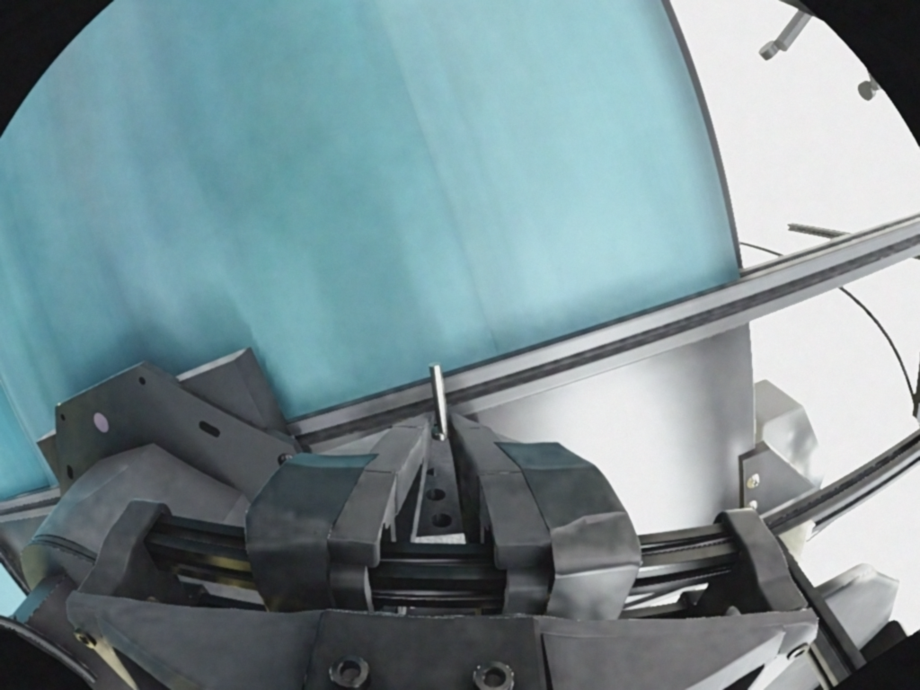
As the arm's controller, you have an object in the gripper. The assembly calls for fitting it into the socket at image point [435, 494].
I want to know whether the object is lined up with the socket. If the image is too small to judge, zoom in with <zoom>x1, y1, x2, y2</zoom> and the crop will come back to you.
<zoom>320, 340, 530, 550</zoom>
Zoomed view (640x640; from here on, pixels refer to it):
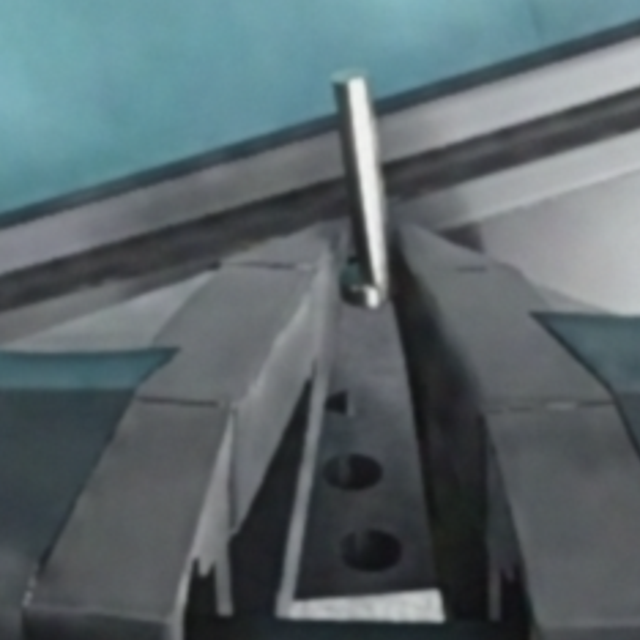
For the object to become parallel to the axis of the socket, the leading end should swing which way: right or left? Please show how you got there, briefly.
Leading end at [369, 294]
20 mm back along its center line: [347, 141]
If it were straight, that would be at [373, 139]
The difference has a component of 25.2 px left
At about 8.93 px/mm, that's 25.2 / 8.93 = 2.8 mm
Its back end leans asin(2.8 / 20) = 8° that way, so its leading end points right
Final answer: left
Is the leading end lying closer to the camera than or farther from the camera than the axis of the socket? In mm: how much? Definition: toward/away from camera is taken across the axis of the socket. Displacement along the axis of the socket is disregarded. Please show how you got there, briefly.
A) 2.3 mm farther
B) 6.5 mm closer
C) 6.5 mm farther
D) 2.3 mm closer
Leading end at [369, 294], socket at [352, 471]
Gap along the axis ≈ 21.6 mm
Pushed straight in, it lands at [365, 441]
Its miss has a component of 31.0 px farther from the camera
Scale that way ≈ 4.78 px/mm
Offset = 31.0 / 4.78 = 6.5 mm
Final answer: C
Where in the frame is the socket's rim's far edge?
[352, 453]
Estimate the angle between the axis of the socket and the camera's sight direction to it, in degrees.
52°
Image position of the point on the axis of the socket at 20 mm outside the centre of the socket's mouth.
[354, 334]
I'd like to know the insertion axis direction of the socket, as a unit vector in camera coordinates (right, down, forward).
[-0.04, 0.95, 0.32]
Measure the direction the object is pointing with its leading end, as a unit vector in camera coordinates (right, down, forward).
[0.10, 0.94, 0.33]
